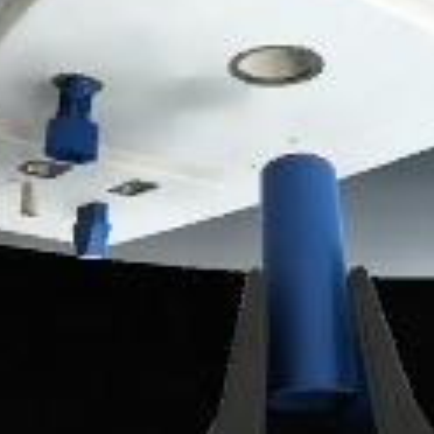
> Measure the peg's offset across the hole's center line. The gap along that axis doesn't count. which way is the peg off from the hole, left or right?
right
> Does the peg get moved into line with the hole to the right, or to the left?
left
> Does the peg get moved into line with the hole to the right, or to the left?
left
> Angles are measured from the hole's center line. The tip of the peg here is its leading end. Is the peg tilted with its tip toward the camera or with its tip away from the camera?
It's tilted 18° with its tip away from the camera.
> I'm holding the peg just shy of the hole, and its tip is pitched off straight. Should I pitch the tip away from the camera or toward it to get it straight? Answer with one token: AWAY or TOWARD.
TOWARD
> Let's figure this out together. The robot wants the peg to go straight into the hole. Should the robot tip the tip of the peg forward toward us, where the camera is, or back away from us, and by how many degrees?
Forward toward us, 18 degrees.
